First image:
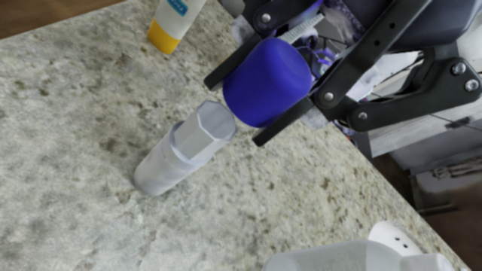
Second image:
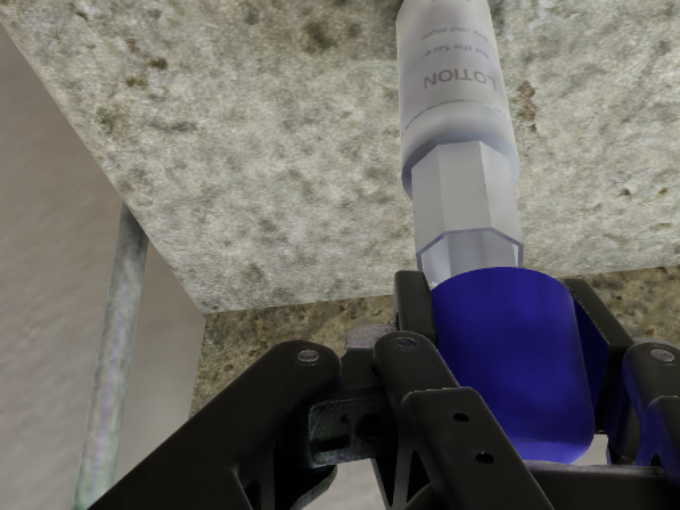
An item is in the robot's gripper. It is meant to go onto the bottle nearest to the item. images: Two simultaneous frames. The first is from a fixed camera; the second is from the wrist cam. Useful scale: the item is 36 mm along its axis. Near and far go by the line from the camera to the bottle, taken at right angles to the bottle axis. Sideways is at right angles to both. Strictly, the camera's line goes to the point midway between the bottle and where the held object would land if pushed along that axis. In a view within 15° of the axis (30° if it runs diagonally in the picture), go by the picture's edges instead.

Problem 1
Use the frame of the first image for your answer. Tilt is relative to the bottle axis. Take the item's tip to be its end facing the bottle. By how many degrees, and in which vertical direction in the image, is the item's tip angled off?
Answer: 2° down
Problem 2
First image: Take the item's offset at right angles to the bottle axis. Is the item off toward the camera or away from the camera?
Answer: away from the camera
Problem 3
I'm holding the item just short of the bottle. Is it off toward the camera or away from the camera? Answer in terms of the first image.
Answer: It's off away from the camera.
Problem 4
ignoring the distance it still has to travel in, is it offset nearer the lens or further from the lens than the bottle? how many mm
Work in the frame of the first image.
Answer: further from the lens, 8 mm
